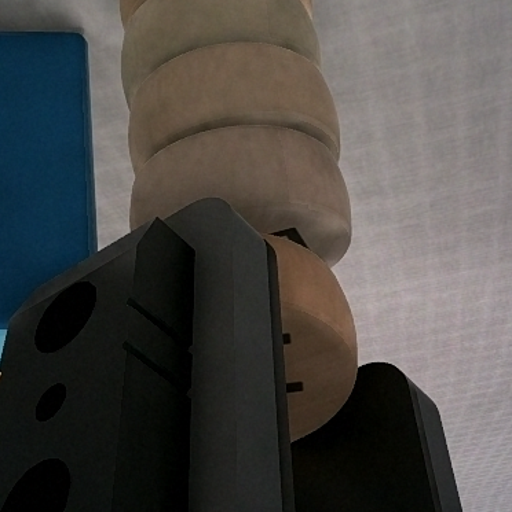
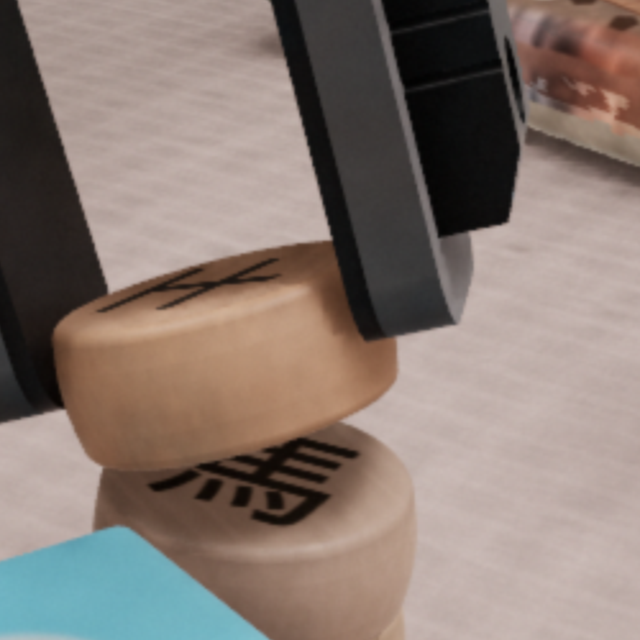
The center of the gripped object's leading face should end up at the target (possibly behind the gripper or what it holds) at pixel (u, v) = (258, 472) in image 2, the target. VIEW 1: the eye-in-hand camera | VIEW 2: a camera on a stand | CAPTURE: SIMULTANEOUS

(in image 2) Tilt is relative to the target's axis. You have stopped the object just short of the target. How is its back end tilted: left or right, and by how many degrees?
Left, 17.0°
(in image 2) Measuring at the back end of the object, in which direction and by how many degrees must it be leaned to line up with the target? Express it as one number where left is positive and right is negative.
-17.0°
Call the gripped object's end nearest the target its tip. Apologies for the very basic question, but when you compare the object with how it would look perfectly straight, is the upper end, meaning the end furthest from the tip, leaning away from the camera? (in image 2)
Yes
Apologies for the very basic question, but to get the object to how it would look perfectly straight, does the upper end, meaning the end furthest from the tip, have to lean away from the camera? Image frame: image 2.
No
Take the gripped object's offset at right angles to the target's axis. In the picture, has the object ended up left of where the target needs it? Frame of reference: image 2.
Yes
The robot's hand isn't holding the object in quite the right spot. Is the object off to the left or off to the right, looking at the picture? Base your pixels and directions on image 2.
It's off to the left.
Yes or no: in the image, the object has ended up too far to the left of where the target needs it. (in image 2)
Yes
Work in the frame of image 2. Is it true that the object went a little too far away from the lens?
No
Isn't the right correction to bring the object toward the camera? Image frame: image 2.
No
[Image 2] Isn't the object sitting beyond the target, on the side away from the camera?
No
